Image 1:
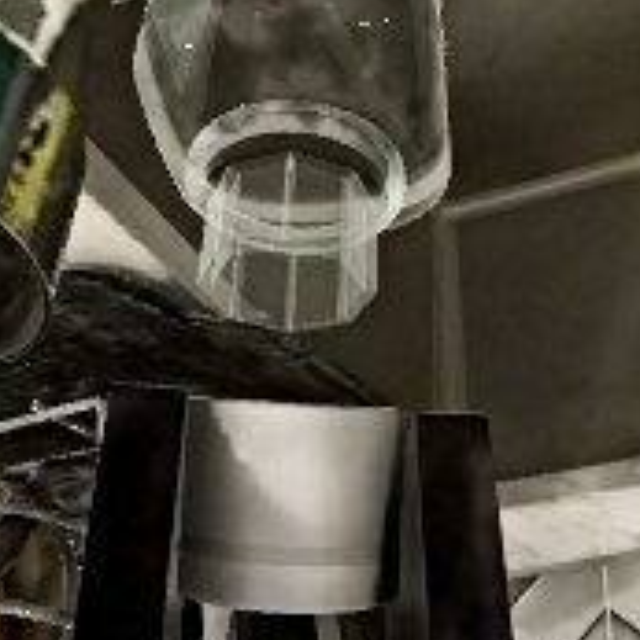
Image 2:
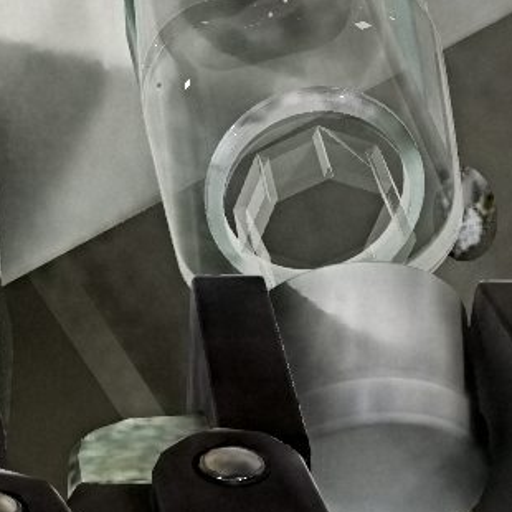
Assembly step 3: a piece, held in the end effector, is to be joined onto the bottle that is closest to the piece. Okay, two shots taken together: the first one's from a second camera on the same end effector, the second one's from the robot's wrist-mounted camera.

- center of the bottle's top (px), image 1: (286, 289)
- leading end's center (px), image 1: (291, 404)
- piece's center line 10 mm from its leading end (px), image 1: (286, 504)
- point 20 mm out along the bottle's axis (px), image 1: (273, 475)
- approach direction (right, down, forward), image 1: [0.03, -0.74, 0.67]
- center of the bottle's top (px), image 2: (328, 246)
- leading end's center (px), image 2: (350, 332)
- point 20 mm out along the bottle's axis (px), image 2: (353, 337)
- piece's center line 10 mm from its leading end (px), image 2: (360, 413)
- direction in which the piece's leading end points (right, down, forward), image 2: [0.00, -0.85, 0.53]
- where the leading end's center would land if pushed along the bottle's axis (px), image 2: (337, 285)
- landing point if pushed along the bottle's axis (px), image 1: (297, 313)
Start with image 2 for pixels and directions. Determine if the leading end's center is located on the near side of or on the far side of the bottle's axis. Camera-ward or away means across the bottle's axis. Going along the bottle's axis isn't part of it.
far side
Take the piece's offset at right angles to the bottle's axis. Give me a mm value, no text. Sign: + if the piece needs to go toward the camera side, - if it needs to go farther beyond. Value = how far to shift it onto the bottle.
4.8
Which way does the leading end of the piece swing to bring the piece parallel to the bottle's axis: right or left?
left
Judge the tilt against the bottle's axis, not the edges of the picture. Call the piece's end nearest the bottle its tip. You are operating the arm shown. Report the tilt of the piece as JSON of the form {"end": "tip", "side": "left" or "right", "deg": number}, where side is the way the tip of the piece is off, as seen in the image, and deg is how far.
{"end": "tip", "side": "right", "deg": 6}
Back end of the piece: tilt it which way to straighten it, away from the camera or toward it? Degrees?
Toward the camera, 23°
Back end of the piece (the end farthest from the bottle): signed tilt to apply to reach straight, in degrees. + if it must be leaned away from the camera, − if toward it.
-23°
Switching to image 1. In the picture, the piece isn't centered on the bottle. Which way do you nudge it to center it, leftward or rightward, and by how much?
Leftward, 1.2 mm
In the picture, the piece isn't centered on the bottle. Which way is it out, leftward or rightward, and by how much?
Rightward, 1.2 mm
